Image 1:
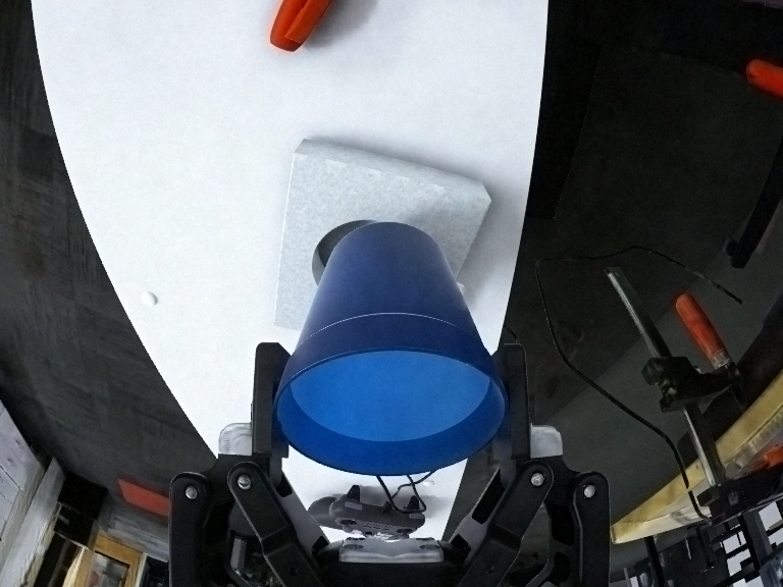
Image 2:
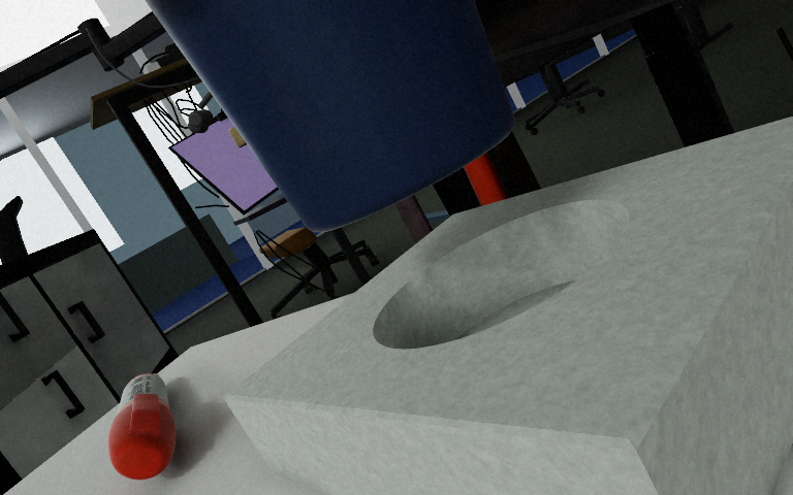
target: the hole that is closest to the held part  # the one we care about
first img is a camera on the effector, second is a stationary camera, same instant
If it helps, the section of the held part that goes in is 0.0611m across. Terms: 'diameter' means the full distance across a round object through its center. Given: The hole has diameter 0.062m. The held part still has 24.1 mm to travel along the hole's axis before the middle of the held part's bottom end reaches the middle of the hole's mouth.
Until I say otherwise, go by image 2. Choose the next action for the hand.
Move the held part 6.9 mm right and 17.5 mm closer to the camera. Then push it straight in.
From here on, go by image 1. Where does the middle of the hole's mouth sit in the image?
[367, 270]
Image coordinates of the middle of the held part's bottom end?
[387, 272]
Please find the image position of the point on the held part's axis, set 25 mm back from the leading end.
[388, 306]
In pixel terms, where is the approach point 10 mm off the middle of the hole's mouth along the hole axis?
[366, 280]
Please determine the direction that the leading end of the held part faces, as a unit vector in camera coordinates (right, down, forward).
[-0.02, -0.63, 0.78]
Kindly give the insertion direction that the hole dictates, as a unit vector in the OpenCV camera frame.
[0.00, -0.62, 0.79]
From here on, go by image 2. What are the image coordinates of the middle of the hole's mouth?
[492, 267]
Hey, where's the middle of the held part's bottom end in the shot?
[412, 180]
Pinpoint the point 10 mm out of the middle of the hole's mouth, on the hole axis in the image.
[472, 229]
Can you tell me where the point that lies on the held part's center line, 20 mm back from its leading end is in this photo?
[374, 106]
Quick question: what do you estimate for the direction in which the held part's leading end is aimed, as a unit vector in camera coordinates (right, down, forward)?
[0.46, 0.86, 0.20]
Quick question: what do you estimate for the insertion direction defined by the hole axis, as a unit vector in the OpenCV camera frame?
[0.48, 0.85, 0.20]
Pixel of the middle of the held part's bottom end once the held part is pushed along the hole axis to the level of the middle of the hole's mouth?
[456, 262]
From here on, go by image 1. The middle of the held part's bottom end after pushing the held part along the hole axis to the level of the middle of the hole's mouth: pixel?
[387, 246]
